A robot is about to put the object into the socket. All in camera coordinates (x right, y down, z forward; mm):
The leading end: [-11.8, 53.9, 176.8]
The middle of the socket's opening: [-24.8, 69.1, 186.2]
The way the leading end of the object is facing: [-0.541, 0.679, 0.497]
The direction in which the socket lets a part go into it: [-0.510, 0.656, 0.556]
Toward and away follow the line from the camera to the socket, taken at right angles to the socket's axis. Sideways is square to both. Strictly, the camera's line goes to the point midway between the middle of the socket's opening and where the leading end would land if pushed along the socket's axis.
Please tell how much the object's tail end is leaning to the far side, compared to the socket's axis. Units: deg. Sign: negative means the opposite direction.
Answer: +4
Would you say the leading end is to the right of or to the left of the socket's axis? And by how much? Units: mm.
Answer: 0.3 mm right
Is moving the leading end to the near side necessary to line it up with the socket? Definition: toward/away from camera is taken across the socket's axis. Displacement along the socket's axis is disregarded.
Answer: Yes
